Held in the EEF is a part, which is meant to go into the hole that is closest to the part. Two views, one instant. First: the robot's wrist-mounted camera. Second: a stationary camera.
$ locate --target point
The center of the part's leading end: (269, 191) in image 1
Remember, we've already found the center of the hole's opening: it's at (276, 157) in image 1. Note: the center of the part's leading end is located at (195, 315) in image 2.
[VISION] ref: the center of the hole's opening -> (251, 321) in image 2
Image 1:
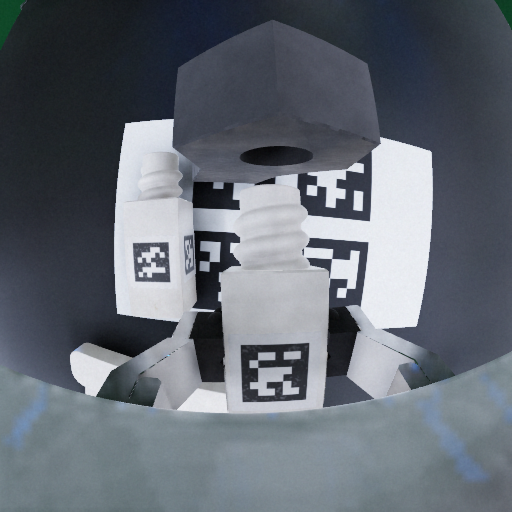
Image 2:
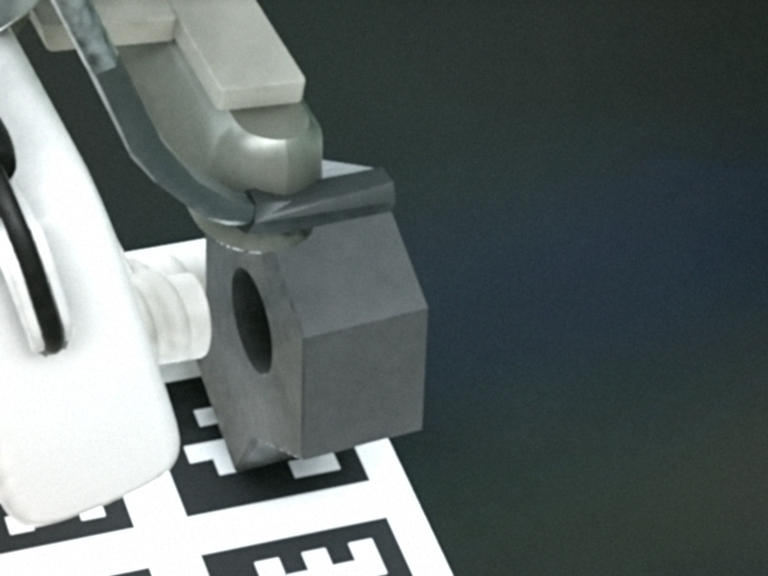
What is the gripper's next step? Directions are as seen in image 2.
Tilt the part's tail end 4.4° toward the bottom of the picture and 4.4° away from the viewer, pivoting on its leading end. Shift the part 5 mm toward the bottom of the picture. Then guide it straight in.
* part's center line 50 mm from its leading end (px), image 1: (272, 340)
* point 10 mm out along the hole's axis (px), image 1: (277, 184)
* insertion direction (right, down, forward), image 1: [-0.02, -0.99, -0.12]
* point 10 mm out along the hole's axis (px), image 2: (211, 331)
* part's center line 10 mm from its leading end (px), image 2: (155, 321)
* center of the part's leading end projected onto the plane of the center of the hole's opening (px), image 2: (247, 302)
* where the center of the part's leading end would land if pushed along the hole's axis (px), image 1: (268, 154)

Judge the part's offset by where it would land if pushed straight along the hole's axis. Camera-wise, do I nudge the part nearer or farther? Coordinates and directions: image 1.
farther
